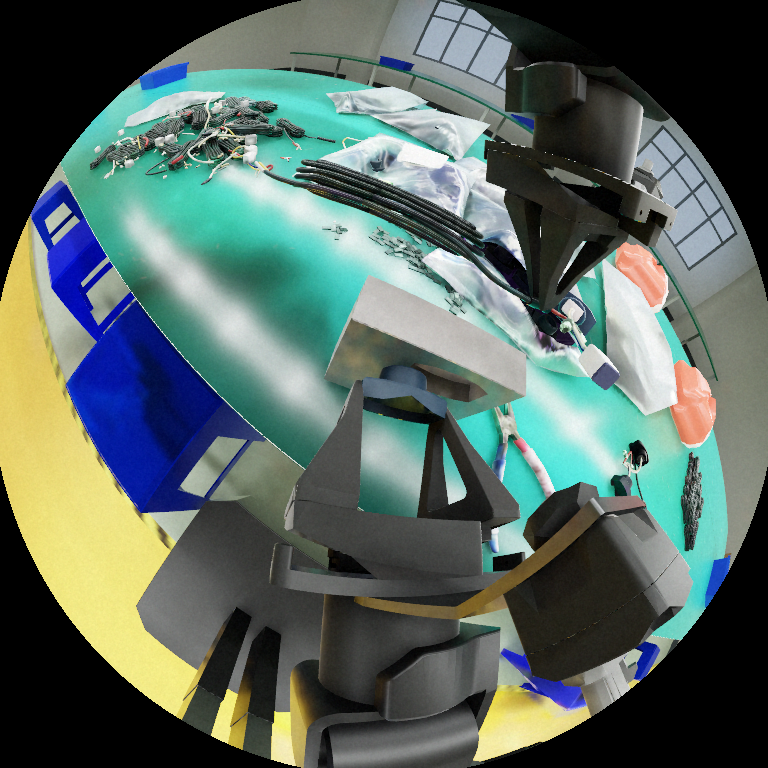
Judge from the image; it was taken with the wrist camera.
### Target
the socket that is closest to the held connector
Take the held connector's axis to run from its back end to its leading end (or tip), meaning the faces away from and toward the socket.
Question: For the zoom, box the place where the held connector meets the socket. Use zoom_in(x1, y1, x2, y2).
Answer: zoom_in(250, 230, 520, 500)
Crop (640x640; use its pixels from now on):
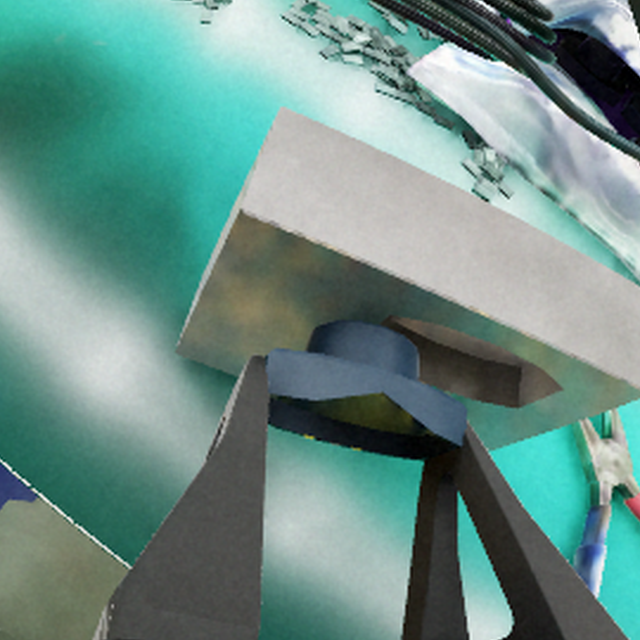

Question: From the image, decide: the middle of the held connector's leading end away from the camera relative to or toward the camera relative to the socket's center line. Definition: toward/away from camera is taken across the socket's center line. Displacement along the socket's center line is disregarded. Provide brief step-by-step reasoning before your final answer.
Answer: Leading end at (365, 341), socket at (461, 367)
Gap along the axis ≈ 4.6 mm
Pushed straight in, it lands at (369, 325)
Its miss has a component of 23.4 px toward the camera
Scale that way ≈ 1.71 px/mm
Offset = 23.4 / 1.71 = 13.7 mm
So: toward

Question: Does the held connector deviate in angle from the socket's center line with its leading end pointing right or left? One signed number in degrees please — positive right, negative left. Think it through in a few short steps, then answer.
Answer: Leading end at (365, 341)
20 mm back along its center line: (353, 417)
If it were straight, that would be at (348, 415)
The difference has a component of 5.8 px right
At about 4.19 px/mm, that's 5.8 / 4.19 = 1.4 mm
Its back end leans asin(1.4 / 20) = 4° that way, so its leading end points left
So: -4

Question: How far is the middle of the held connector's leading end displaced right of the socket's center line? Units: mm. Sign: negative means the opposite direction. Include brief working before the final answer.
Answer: Leading end at (365, 341), socket at (461, 367)
Gap along the axis ≈ 4.6 mm
Pushed straight in, it lands at (369, 325)
Its miss has a component of 98.6 px left
Scale that way ≈ 3.82 px/mm
Offset = 98.6 / 3.82 = 25.8 mm
So: -25.8

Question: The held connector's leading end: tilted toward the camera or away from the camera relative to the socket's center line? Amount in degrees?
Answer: toward, 2°

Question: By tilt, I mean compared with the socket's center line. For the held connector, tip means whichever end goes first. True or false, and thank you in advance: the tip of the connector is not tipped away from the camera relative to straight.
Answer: True

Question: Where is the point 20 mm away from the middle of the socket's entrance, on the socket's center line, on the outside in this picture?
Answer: (450, 436)

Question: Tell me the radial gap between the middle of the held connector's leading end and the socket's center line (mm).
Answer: 29.2 mm
